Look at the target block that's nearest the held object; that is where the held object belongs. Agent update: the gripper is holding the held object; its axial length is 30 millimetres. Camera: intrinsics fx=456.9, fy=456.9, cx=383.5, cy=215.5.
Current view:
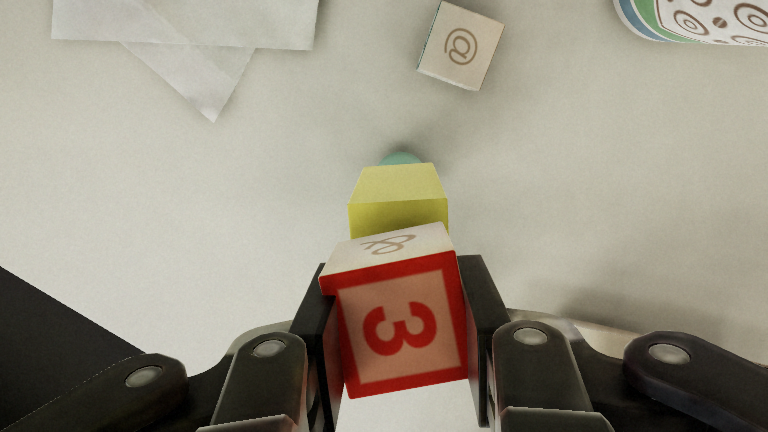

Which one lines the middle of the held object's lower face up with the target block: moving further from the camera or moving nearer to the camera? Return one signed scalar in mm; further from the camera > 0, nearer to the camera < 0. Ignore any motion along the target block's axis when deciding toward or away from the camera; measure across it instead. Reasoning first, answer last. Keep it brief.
Leading end at (399, 282), target block at (400, 248)
Gap along the axis ≈ 6.1 mm
Pushed straight on, it lands at (399, 273)
Its miss has a component of 24.9 px further from the camera
Scale that way ≈ 3.19 px/mm
Offset = 24.9 / 3.19 = 7.8 mm
So: -7.8
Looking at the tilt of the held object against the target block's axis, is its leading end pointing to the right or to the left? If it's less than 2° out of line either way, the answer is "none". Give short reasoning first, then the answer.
Leading end at (399, 282)
30 mm back along its center line: (400, 328)
If it were straight, that would be at (399, 339)
The difference has a component of 0.2 px to the right
At about 4.57 px/mm, that's 0.2 / 4.57 = 0.0 mm
Its rear end leans asin(0.0 / 30) = 0° that way
So: none
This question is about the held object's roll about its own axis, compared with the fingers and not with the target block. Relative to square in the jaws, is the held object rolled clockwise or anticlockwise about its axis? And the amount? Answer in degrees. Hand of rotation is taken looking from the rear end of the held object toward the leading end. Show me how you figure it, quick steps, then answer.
Across its leading end, its midline runs from (348, 292) to (452, 271)
Square in the fingers, that would run from (346, 285) to (453, 279)
So it's rolled about 8° anticlockwise
So: Anticlockwise, 8°
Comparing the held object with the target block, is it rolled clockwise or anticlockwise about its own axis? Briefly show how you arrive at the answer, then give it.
Across its leading end, its midline runs from (348, 292) to (452, 271)
Matched to the target block, that would run from (346, 284) to (453, 279)
So it's rolled about 8° anticlockwise
So: Anticlockwise
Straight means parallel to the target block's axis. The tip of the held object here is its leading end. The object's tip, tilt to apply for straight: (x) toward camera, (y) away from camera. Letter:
x
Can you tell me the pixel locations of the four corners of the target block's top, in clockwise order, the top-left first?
(346, 203), (448, 197), (451, 291), (355, 296)
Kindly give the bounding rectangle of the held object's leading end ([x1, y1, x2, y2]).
[335, 220, 462, 340]
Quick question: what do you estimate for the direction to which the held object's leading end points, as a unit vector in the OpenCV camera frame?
[0.03, -0.19, 0.98]
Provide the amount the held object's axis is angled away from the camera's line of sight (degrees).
19°
